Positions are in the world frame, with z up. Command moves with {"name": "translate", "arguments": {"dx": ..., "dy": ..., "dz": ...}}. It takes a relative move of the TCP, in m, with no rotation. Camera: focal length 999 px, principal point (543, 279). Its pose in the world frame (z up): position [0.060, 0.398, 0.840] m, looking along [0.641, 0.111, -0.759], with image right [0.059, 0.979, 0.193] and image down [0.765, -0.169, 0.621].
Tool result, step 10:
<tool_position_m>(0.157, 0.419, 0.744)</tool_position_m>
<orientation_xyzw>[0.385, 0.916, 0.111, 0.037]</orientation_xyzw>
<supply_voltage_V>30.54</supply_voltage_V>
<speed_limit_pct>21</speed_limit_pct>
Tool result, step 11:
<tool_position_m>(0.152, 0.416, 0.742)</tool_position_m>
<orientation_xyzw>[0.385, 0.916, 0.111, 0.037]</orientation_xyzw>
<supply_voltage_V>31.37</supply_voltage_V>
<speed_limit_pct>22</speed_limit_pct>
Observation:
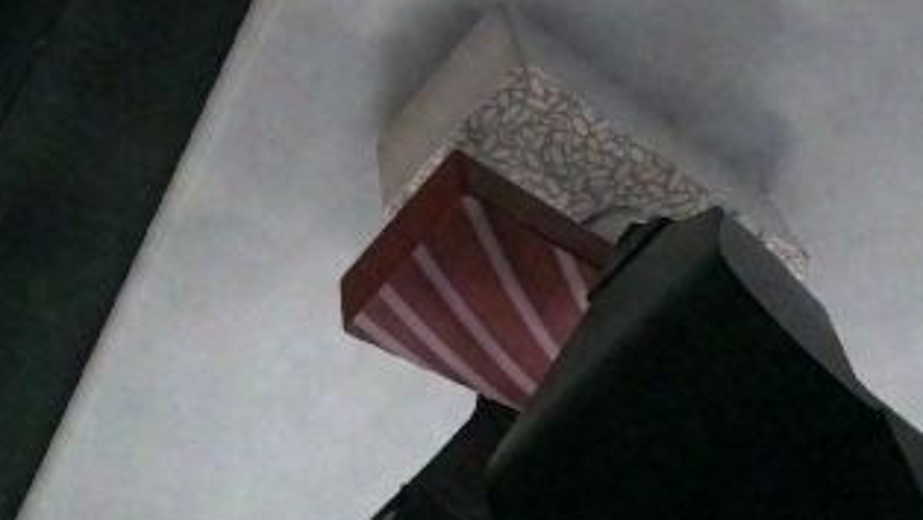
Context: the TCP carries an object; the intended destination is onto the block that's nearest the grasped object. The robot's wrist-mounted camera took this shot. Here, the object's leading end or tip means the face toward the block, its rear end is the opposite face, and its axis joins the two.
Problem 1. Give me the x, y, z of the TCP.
(0.152, 0.416, 0.742)
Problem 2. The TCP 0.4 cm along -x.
{"name": "translate", "arguments": {"dx": -0.004, "dy": 0.000, "dz": 0.000}}
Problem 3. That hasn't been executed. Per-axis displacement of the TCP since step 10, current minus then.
(-0.005, -0.003, -0.002)
